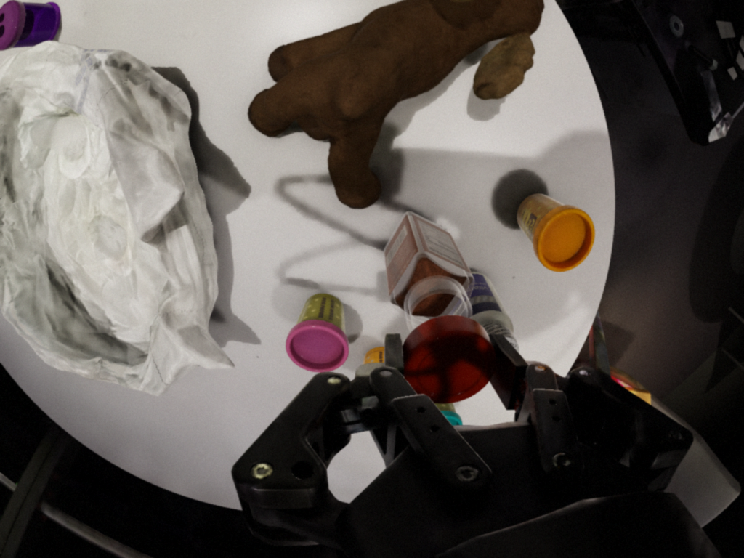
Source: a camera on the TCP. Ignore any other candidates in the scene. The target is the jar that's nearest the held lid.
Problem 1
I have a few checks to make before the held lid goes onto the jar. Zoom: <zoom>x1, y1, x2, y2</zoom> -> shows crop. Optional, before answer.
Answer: <zoom>390, 250, 540, 400</zoom>
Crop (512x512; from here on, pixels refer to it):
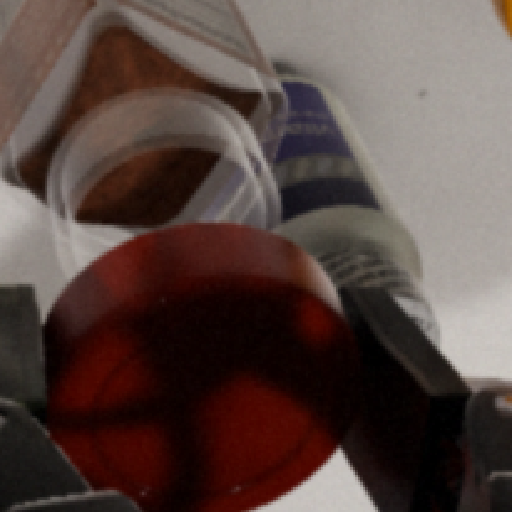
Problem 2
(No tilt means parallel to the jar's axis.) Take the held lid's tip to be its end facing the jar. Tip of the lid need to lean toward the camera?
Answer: Yes
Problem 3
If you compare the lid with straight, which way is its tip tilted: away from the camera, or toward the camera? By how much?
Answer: Away from the camera, 5 degrees
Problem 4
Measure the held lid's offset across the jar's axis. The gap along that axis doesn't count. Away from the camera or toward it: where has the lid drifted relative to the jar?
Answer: Toward it
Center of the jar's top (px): x=170, y=232
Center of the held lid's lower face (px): x=191, y=351
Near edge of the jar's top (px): x=144, y=139
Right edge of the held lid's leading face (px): x=340, y=308
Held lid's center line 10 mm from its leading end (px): x=202, y=396
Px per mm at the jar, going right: 6.1
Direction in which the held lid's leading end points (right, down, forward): [0.02, -0.44, 0.90]
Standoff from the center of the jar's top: 31.9 mm
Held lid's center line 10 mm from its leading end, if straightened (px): x=204, y=400
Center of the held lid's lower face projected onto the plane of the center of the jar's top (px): x=155, y=220
